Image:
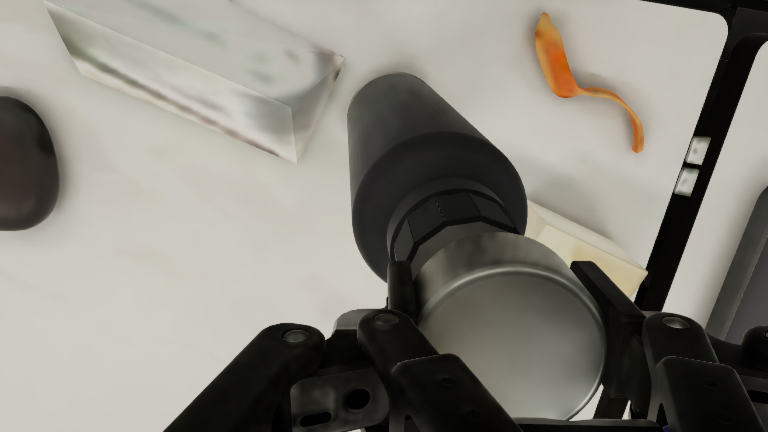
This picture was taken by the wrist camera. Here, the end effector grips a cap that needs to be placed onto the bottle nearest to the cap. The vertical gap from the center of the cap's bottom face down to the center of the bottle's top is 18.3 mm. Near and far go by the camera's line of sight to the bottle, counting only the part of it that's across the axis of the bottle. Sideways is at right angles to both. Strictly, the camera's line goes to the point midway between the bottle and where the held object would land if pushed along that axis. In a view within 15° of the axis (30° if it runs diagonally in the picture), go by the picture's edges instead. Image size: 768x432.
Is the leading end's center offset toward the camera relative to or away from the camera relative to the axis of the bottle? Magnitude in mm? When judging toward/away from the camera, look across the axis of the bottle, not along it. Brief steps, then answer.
Leading end at [492, 314], bottle at [468, 280]
Gap along the axis ≈ 18.3 mm
Pushed straight on, it lands at [477, 284]
Its miss has a component of 7.1 px away from the camera
Scale that way ≈ 2.77 px/mm
Offset = 7.1 / 2.77 = 2.6 mm
Answer: Away, 2.6 mm

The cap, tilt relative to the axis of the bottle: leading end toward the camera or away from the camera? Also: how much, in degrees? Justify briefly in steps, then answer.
If it were straight, the cap would be seen about 34° from end-on
It's seen about 28° from end-on
Its back end leans 34 - 28 = 6° toward the camera, so its leading end points away from the camera
Answer: Away, 6°

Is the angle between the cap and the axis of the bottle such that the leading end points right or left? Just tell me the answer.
Right
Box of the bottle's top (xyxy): [400, 216, 536, 339]
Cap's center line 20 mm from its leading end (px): [505, 351]
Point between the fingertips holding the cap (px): [486, 286]
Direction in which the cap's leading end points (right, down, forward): [0.03, -0.29, 0.96]
